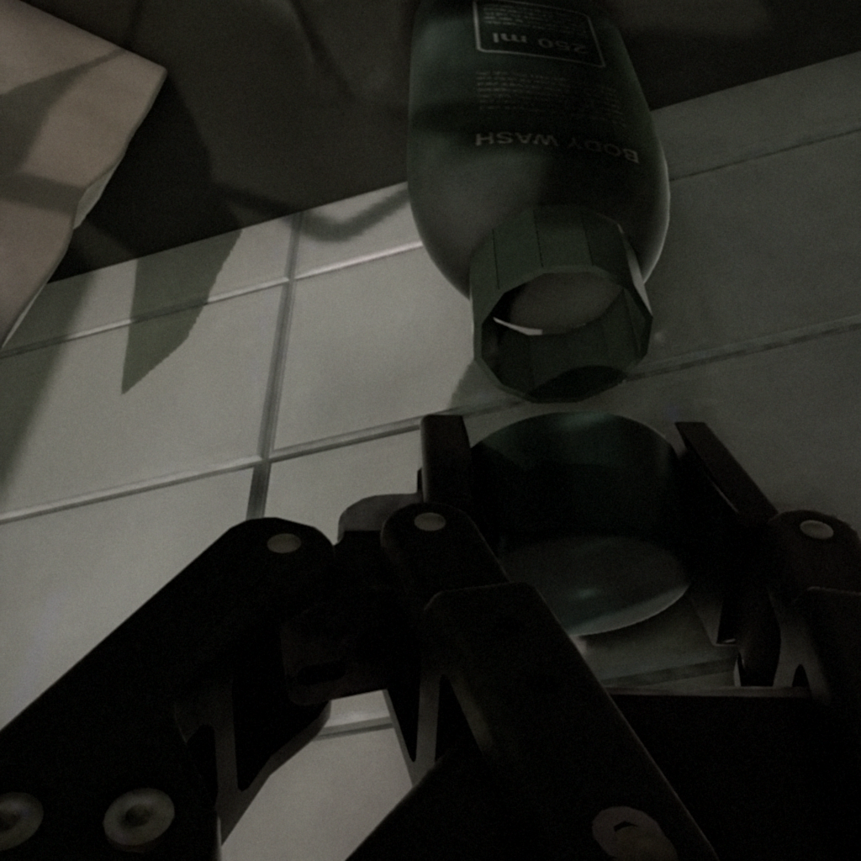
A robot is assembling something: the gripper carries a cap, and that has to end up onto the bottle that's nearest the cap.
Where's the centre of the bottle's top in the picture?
(561, 338)
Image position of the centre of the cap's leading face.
(565, 469)
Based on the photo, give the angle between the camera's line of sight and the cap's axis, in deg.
54.3°
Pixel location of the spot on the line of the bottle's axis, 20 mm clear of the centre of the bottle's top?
(575, 414)
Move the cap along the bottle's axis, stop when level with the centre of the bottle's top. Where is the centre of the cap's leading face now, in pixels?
(550, 380)
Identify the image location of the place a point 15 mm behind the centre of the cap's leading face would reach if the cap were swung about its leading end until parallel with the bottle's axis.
(576, 537)
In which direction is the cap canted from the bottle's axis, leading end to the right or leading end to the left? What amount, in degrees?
Right, 1.5°
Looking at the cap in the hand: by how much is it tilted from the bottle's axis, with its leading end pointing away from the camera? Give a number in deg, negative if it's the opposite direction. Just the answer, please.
-6.6
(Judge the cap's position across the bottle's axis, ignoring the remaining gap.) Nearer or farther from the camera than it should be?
farther
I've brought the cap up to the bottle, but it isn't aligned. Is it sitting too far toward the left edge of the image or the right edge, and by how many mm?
The left edge, 3.3 mm
